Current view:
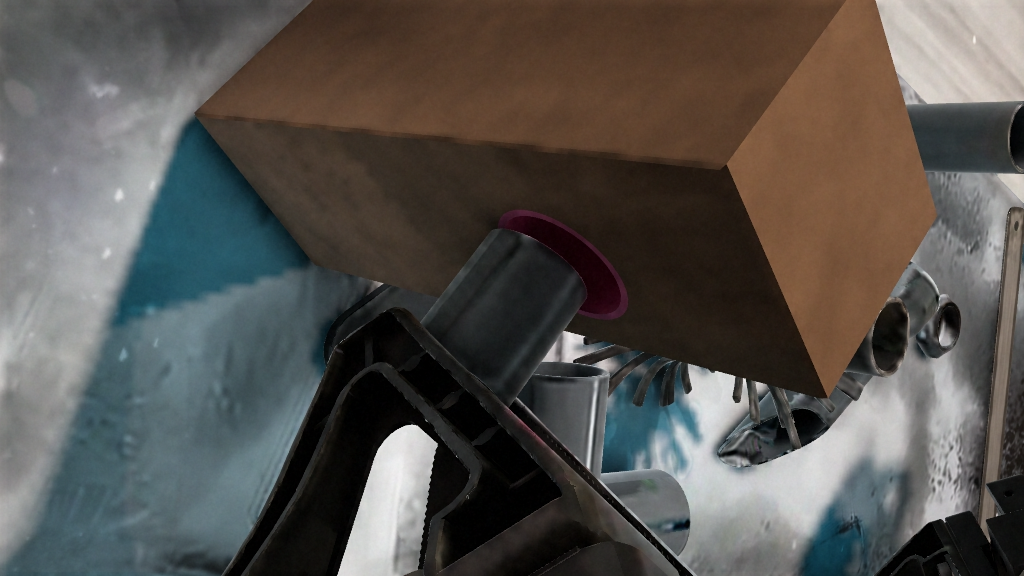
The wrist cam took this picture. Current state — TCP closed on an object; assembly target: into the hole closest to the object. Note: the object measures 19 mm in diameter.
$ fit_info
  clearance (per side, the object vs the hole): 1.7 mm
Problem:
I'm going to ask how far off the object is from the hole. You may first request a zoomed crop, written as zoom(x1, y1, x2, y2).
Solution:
zoom(400, 190, 700, 490)
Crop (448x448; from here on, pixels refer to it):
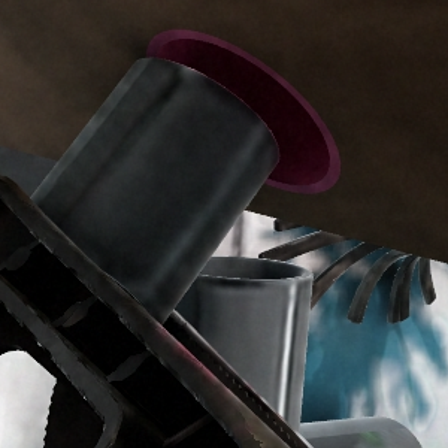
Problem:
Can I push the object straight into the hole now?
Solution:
No. Tilt the object's tail end 4.0° toward the viewer, pivoting on its leading end. Move the object 3.1 mm to the right and 2.6 mm toward the viewer. Then push it straight in.
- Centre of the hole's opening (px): (241, 114)
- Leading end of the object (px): (208, 109)
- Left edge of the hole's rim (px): (159, 49)
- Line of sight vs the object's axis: 68.8°
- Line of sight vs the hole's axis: 64.2°
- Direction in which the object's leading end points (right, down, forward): [0.57, -0.76, 0.33]
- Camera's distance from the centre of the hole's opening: 17.1 cm
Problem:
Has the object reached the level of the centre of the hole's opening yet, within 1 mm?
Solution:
Yes
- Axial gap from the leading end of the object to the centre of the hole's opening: 0.7 mm
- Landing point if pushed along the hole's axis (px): (212, 105)
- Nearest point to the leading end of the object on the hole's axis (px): (237, 119)
